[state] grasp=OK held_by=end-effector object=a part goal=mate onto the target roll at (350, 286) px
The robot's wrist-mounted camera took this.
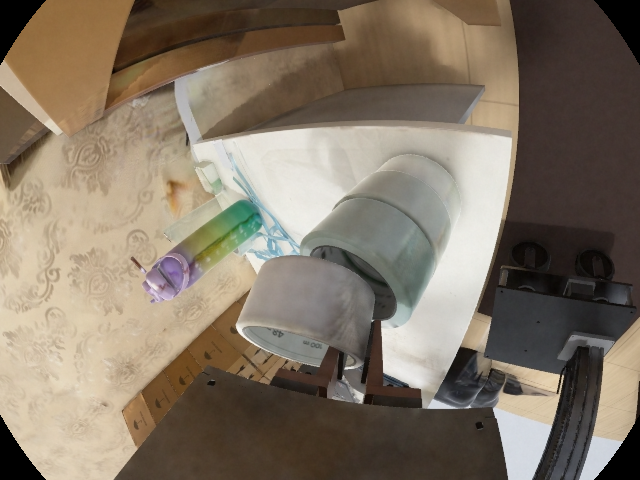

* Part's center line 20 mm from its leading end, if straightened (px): (298, 309)
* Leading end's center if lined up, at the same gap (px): (335, 305)
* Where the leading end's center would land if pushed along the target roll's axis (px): (331, 273)

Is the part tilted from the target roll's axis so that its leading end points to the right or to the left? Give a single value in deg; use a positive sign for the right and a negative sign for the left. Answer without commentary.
-23
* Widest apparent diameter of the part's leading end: 119 px
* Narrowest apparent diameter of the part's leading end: 55 px
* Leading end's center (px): (315, 290)
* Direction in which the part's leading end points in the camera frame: [0.24, -0.75, 0.62]
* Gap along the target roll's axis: 20 mm
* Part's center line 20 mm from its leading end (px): (308, 314)
